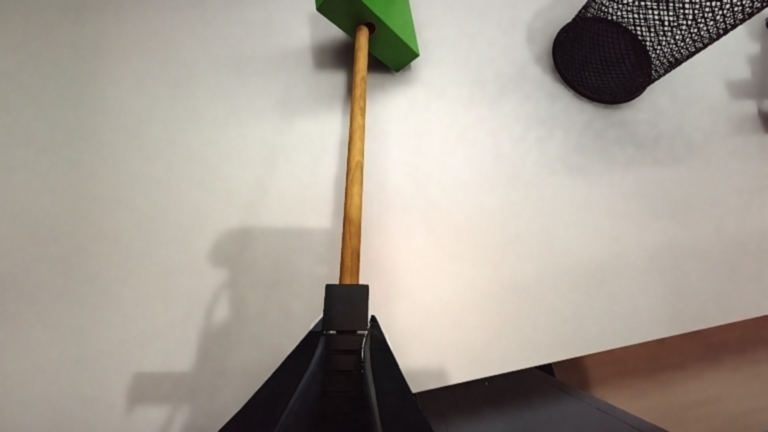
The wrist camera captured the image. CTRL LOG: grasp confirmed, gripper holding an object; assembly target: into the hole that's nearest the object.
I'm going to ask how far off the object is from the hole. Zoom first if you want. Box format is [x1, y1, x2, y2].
[300, 0, 400, 100]
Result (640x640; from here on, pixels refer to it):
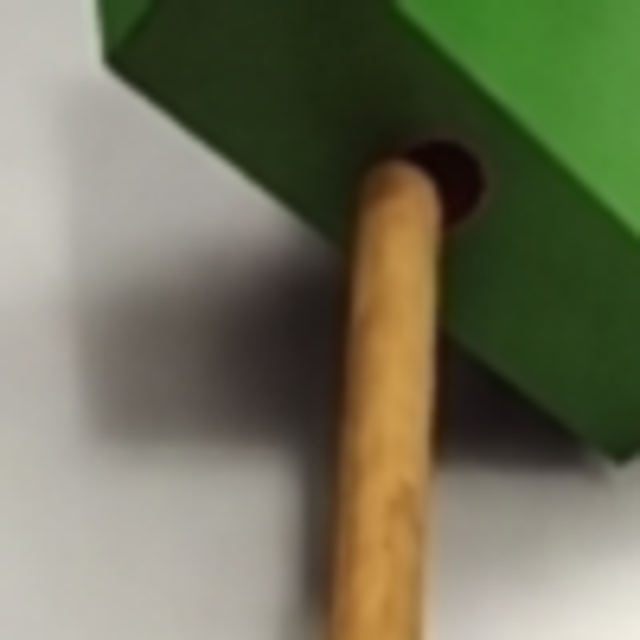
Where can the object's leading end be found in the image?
(398,196)
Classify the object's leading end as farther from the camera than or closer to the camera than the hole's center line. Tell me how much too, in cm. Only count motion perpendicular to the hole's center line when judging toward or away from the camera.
closer, 0.10 cm
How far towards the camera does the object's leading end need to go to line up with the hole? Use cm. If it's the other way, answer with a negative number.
-0.10
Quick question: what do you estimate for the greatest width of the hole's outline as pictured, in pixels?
98 px
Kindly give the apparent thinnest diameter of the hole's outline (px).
88 px
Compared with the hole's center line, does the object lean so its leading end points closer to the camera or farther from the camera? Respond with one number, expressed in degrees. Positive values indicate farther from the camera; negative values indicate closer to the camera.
11
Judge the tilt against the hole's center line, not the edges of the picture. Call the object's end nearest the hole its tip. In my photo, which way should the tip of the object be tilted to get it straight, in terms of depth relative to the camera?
Toward the camera
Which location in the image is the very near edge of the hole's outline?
(430,141)
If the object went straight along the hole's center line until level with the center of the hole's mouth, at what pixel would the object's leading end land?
(397,184)
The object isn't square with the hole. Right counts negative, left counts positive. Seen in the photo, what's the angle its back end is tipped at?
7°
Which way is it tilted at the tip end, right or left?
right
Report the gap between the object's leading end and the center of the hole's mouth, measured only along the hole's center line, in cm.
0.15 cm
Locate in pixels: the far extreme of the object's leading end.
(404,238)
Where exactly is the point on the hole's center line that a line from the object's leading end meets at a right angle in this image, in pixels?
(438,199)
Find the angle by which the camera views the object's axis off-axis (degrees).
33°
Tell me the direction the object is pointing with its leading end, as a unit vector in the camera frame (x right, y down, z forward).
[0.00, -0.93, 0.37]
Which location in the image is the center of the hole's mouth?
(436,186)
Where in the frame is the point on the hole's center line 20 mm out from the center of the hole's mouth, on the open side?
(463,357)
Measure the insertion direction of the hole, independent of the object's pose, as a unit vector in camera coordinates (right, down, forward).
[-0.14, -0.97, 0.20]
